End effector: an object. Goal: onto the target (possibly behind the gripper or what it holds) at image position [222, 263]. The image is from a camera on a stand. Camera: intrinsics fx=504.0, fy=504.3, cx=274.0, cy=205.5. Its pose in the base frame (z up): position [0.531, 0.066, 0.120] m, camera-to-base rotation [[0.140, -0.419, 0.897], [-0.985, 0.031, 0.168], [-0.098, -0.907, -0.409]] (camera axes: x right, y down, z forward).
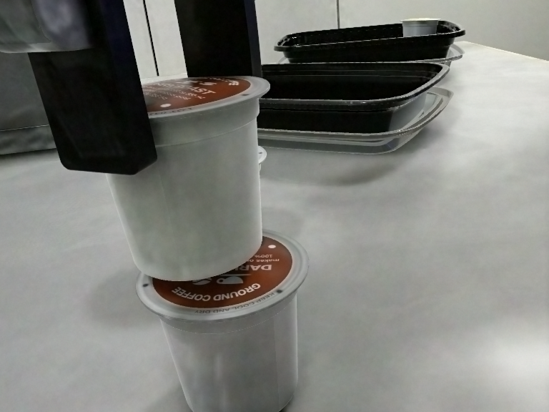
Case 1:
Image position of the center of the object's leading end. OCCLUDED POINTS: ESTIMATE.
(199,248)
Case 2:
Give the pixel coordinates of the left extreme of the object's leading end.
(134,259)
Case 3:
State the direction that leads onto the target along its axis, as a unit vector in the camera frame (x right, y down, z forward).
[0.10, 0.91, 0.41]
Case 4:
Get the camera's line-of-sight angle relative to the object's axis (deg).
63
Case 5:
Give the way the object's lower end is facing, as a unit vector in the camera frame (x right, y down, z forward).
[0.10, 0.91, 0.40]
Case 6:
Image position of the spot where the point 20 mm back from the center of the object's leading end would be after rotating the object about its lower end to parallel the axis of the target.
(187,184)
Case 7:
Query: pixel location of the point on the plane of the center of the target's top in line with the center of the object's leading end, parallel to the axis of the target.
(202,263)
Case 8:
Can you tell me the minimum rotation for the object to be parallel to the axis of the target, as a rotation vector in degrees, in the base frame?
[0, -1, 0]
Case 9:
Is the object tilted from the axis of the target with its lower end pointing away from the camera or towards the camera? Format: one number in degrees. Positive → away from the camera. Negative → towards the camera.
-1
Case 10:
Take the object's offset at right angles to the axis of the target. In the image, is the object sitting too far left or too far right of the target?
Left
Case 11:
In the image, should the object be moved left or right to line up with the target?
Right
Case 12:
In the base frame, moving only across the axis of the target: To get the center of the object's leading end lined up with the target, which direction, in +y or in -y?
-y
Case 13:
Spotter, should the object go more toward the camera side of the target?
Yes
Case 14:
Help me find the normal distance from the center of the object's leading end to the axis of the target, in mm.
6
